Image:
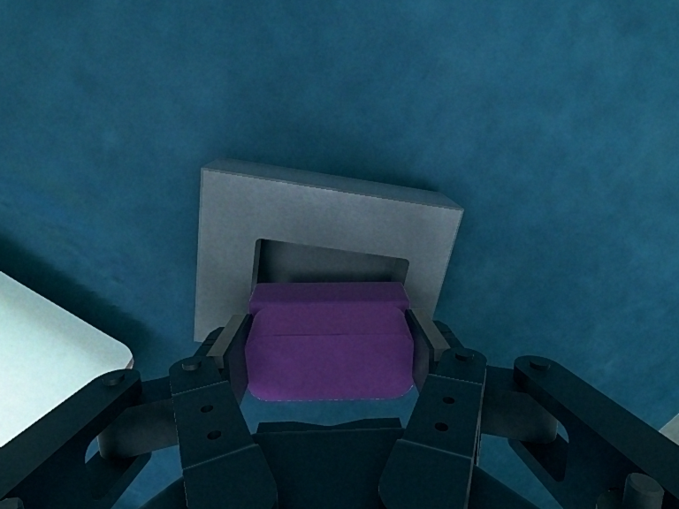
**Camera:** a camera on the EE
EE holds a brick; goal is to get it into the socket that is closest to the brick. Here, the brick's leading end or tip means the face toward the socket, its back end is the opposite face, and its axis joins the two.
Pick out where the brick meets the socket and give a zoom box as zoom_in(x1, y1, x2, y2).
zoom_in(170, 170, 500, 500)
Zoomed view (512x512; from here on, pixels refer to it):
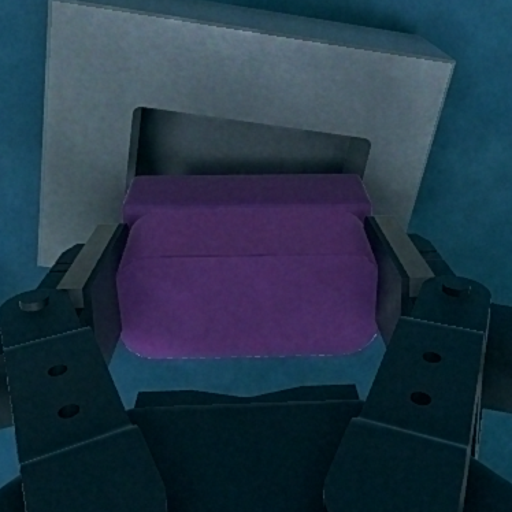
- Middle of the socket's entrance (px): (245, 178)
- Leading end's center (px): (247, 224)
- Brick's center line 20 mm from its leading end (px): (248, 263)
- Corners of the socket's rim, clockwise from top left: (133, 105), (372, 139), (346, 244), (122, 217)
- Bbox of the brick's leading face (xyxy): [131, 173, 361, 272]
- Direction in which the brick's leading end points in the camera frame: [-0.04, -0.37, 0.93]
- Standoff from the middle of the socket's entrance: 3.4 mm
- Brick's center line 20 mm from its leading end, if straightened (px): (249, 262)
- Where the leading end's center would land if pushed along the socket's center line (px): (246, 218)
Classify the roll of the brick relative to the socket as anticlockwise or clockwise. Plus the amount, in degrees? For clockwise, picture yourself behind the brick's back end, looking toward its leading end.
Anticlockwise, 9 degrees
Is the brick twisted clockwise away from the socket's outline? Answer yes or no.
No
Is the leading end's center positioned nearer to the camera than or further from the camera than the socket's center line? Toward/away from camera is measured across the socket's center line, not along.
Further
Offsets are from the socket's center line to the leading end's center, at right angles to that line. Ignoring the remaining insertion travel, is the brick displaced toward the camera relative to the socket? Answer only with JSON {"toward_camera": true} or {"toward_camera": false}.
{"toward_camera": false}
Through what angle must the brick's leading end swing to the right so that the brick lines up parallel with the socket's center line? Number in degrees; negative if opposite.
-1
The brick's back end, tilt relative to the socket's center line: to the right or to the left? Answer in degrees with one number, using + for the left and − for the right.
1
